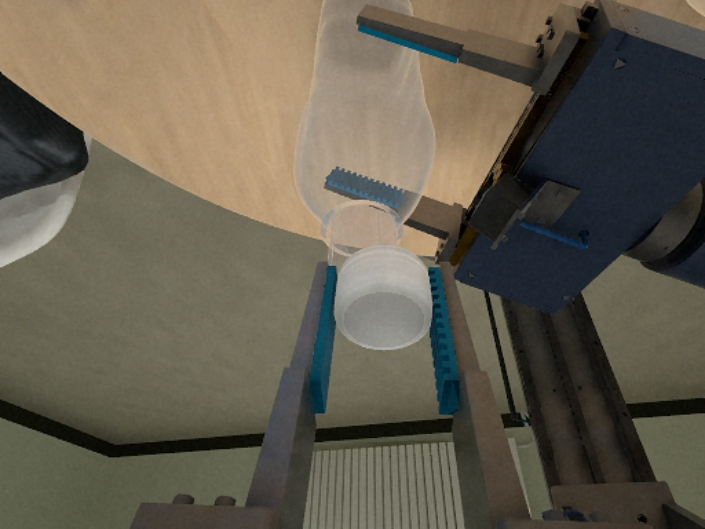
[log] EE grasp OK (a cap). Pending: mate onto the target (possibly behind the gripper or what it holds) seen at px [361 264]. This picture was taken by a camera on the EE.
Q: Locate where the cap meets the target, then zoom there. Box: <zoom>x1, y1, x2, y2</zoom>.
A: <zoom>270, 130, 490, 350</zoom>
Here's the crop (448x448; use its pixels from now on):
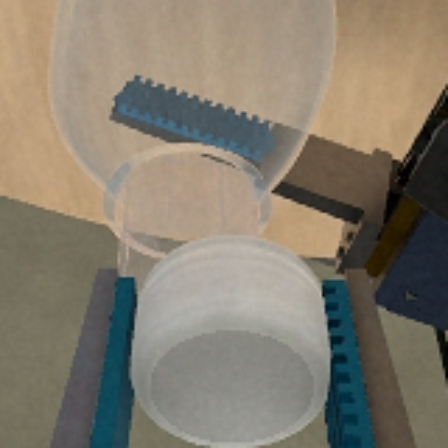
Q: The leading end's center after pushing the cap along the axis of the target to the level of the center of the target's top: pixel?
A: (229, 270)
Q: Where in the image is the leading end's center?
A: (230, 300)
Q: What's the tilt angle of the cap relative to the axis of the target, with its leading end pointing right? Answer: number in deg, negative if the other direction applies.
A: 1
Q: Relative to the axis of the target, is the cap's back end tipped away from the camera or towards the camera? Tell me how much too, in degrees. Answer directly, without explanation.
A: Towards, 12 degrees
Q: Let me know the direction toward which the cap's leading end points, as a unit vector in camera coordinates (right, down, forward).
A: [0.05, -0.63, 0.77]
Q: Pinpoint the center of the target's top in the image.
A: (187, 274)
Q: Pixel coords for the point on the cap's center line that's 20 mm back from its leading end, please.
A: (231, 382)
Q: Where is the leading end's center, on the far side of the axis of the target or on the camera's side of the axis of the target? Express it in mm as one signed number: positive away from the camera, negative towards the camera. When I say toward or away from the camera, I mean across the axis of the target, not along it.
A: -1.0
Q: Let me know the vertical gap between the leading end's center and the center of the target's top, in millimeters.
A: 7.0 mm
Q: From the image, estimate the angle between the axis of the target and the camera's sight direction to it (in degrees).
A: 51 degrees
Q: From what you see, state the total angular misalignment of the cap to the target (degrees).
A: 12 degrees
